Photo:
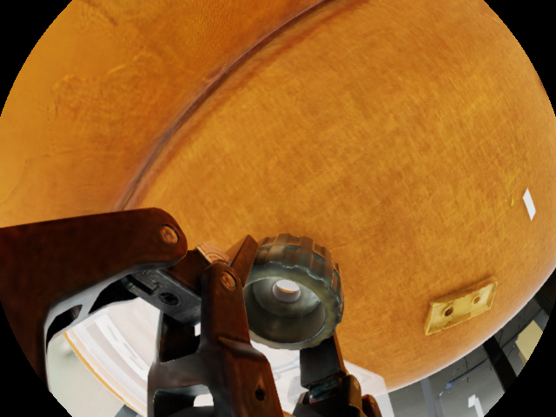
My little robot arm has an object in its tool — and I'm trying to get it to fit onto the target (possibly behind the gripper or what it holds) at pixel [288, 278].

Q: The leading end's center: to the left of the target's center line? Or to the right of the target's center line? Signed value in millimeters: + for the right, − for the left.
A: 0.5

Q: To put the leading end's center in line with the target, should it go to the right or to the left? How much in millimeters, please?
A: 0.5 mm left

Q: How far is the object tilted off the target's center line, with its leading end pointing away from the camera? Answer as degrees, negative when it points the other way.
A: 3

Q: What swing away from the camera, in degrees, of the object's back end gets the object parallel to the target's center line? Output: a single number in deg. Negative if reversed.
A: 3

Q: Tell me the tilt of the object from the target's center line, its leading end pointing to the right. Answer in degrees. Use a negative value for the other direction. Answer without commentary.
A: -1

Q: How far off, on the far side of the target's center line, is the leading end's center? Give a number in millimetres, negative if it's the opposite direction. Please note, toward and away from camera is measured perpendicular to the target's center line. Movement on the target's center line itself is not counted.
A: 0.3

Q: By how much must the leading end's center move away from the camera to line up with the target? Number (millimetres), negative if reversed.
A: -0.3

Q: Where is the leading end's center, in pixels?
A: [288, 281]

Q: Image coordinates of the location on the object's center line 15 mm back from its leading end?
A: [284, 296]

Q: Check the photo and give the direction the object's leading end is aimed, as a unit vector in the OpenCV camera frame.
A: [0.19, -0.21, 0.96]

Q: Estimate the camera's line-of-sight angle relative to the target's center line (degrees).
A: 36

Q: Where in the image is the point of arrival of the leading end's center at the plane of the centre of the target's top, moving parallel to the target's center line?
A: [289, 279]

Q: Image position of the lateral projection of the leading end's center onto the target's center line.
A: [288, 281]

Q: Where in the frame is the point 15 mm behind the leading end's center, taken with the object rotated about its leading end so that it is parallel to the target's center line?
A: [284, 297]
